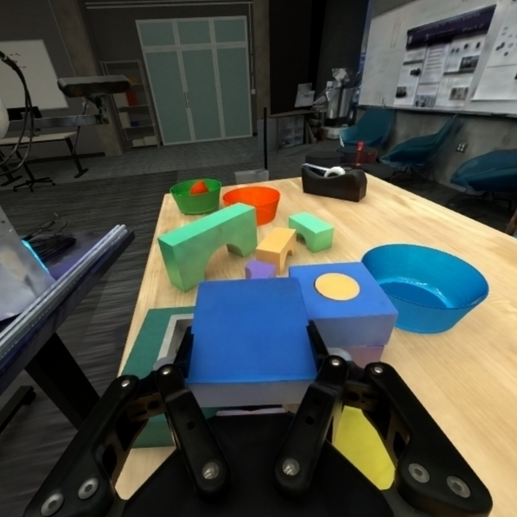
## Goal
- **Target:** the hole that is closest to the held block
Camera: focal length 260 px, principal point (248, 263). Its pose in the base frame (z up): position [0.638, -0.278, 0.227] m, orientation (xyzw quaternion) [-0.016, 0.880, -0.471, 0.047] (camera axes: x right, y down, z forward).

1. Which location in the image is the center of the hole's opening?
(212, 350)

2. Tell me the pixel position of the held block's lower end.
(252, 350)

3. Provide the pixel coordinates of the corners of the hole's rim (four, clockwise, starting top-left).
(176, 319), (255, 314), (261, 393), (154, 399)

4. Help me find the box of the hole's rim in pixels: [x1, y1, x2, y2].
[154, 314, 261, 399]

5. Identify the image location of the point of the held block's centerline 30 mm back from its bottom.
(250, 327)

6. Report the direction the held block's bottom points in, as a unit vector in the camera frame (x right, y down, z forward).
[0.05, 0.73, 0.68]

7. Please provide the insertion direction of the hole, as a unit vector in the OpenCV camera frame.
[0.07, 0.83, 0.55]

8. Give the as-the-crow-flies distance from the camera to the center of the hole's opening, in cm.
24.2 cm

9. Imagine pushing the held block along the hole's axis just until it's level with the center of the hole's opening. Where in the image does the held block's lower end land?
(254, 372)

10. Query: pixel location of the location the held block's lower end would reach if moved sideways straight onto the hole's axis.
(207, 328)

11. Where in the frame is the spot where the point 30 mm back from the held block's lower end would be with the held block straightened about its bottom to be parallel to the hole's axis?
(249, 321)

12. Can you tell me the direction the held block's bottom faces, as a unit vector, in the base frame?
[0.03, -0.16, -0.99]

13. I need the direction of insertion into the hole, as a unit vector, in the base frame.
[0.00, 0.00, -1.00]

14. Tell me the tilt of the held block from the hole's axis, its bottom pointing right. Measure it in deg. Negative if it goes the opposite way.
+1

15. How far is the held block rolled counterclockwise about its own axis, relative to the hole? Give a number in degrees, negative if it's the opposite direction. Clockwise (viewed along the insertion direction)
0

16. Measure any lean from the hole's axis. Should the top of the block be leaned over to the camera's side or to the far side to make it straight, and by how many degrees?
To the far side, 9 degrees.

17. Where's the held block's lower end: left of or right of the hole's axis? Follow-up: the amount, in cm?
Right, 3.11 cm

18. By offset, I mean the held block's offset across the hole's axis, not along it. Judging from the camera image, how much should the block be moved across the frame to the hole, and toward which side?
31.1 mm toward the left

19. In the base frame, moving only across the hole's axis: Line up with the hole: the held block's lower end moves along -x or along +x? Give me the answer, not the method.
+x

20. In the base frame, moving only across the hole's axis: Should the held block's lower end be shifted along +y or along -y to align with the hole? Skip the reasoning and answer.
-y

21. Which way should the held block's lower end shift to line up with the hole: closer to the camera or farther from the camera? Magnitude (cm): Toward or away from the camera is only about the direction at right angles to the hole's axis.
Farther, 2.93 cm

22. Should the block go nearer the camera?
No
